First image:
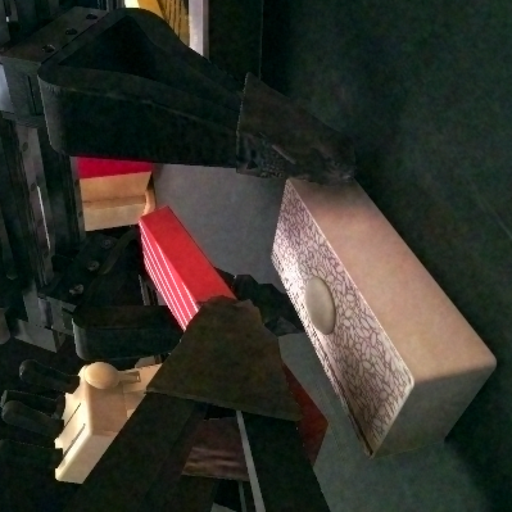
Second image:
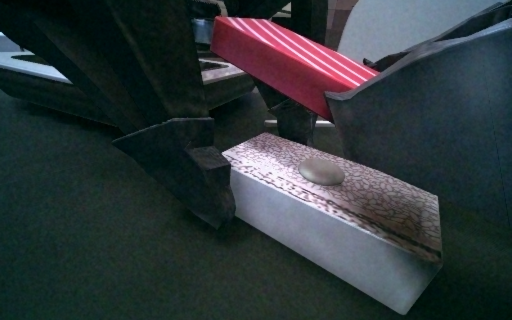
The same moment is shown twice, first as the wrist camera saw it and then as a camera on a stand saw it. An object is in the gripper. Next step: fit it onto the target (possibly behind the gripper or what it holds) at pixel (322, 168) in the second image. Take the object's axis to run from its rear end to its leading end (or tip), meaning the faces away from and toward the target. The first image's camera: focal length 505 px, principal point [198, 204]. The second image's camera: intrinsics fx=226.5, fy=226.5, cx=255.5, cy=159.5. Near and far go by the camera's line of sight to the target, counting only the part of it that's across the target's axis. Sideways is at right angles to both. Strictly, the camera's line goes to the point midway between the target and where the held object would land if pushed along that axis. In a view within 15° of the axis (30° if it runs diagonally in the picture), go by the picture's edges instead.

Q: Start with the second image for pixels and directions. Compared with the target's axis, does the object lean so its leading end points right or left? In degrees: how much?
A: Left, 13°
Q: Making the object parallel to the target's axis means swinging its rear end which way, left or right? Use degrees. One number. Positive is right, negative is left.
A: -13
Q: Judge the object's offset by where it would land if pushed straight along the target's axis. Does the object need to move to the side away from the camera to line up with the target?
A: Yes
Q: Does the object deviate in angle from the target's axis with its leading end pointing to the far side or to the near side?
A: Far side
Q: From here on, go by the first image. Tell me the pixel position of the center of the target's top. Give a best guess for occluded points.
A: [315, 306]
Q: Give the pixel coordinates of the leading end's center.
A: [232, 319]
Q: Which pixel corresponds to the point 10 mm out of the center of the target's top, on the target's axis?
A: [281, 312]
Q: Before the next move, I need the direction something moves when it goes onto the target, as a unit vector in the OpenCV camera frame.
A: [0.97, -0.13, 0.21]
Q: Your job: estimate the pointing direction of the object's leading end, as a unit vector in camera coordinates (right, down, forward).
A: [0.87, -0.34, 0.35]
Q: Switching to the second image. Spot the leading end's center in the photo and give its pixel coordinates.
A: [329, 101]
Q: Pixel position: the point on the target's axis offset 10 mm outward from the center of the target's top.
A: [329, 141]
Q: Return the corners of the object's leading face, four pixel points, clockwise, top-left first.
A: [208, 51], [257, 46], [467, 157], [472, 207]
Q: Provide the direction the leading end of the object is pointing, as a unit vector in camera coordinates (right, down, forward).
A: [-0.26, 0.72, 0.64]
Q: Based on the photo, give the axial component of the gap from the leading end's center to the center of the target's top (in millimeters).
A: 23.0 mm
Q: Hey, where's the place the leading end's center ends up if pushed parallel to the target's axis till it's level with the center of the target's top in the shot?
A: [313, 168]
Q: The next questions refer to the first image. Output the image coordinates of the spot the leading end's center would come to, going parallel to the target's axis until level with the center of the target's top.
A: [310, 305]
